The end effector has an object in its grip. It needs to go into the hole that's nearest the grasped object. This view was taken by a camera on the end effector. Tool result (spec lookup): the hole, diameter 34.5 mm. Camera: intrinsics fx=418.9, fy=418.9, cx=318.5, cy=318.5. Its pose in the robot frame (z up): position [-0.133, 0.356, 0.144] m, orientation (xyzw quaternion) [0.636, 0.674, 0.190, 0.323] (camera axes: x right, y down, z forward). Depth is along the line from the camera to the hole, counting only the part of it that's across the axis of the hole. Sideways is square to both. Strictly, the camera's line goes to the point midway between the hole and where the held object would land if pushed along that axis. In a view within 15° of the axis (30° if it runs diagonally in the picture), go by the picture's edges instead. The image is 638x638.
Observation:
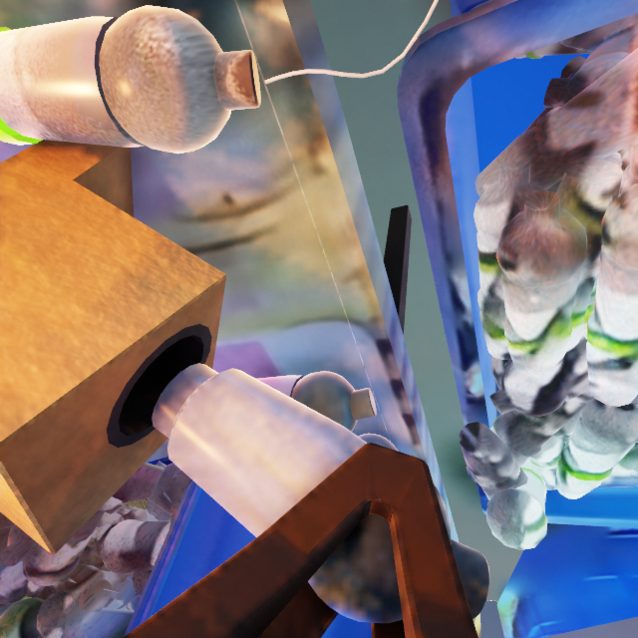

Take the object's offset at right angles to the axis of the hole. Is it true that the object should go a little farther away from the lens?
Yes
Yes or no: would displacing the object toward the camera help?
No
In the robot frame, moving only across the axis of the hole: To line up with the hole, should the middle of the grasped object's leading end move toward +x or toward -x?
+x
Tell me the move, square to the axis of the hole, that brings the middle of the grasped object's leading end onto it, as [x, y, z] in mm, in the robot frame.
[2.7, -0.4, -1.3]
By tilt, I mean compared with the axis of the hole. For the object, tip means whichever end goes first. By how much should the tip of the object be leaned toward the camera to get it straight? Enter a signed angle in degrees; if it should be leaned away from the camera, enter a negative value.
8°
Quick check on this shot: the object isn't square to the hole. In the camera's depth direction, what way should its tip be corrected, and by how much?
Toward the camera, 8°
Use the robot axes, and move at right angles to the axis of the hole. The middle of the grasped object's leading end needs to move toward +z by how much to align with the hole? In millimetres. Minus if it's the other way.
-1.3
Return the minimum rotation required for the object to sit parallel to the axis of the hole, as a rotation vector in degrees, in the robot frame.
[-3, 3, -7]
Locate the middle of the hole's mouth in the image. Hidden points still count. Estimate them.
(165, 384)
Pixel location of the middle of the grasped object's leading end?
(182, 396)
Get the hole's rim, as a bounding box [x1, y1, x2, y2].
[119, 335, 203, 435]
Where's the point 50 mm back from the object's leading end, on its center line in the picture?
(329, 499)
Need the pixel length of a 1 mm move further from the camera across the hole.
1.3
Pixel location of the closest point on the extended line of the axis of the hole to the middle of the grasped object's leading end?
(185, 398)
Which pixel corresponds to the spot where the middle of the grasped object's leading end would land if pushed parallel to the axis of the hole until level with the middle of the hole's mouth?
(162, 382)
